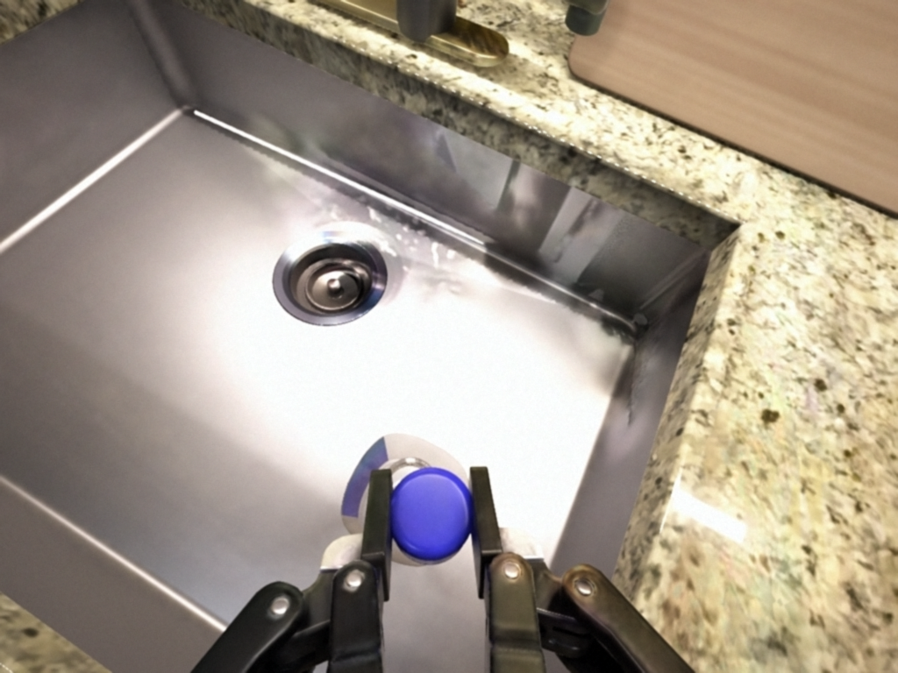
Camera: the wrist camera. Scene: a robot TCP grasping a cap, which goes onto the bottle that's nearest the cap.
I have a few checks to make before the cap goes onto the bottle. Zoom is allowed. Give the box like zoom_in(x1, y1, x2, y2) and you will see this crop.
zoom_in(330, 420, 570, 660)
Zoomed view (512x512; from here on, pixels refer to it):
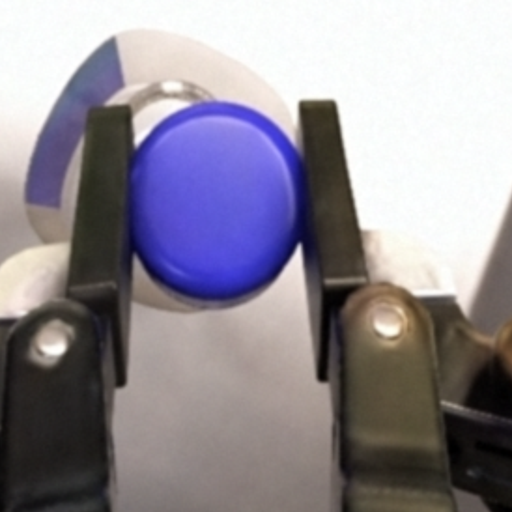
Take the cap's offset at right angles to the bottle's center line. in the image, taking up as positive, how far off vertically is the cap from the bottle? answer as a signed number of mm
-14 mm
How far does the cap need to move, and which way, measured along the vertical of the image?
14 mm toward the top
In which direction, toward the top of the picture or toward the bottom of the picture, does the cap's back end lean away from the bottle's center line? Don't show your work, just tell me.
Up
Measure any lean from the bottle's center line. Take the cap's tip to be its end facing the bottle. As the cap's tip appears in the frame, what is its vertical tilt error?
Tip tilted down
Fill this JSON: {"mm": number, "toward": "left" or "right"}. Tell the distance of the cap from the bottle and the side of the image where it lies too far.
{"mm": 8, "toward": "right"}
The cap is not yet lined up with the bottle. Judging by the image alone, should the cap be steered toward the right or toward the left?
Toward the left
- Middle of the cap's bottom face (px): [215, 215]
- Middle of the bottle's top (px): [172, 142]
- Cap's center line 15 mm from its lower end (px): [215, 199]
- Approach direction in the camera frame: [-0.10, 0.41, 0.91]
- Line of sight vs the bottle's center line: 4.7 deg
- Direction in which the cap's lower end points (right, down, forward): [-0.04, 0.55, 0.84]
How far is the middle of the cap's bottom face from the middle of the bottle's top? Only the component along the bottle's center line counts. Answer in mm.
Unclear when looking along the axis: about 12 to 33 mm. A look from the side would help.
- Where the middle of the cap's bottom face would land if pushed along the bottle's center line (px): [209, 216]
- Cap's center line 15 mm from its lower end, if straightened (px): [220, 214]
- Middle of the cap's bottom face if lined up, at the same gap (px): [173, 132]
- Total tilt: 9.1 deg
